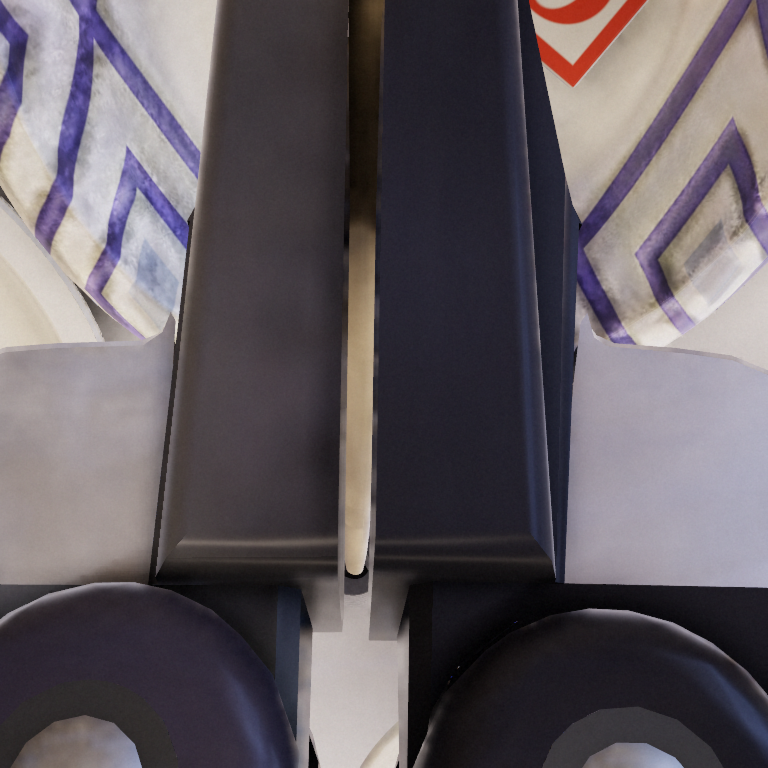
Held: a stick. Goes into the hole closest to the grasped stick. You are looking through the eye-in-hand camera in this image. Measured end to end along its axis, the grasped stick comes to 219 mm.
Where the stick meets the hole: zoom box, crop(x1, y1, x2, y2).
crop(310, 520, 410, 620)
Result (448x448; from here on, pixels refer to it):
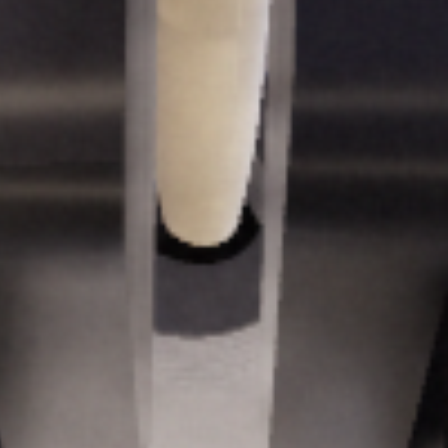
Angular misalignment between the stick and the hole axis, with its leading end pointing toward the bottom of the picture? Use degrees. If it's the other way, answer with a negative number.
-1
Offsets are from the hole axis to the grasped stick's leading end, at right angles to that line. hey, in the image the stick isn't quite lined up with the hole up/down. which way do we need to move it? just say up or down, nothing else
up
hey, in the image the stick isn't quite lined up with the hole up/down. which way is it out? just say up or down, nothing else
down
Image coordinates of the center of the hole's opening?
(195, 194)
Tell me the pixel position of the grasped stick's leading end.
(200, 215)
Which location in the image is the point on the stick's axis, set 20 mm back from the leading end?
(203, 142)
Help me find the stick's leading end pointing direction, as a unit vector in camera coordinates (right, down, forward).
[-0.04, 0.37, 0.93]
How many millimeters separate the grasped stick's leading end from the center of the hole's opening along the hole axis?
Unclear when looking along the axis: probably 0 to 18 mm. A look from the side would settle it.
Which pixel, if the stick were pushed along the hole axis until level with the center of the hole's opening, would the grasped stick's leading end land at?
(199, 238)
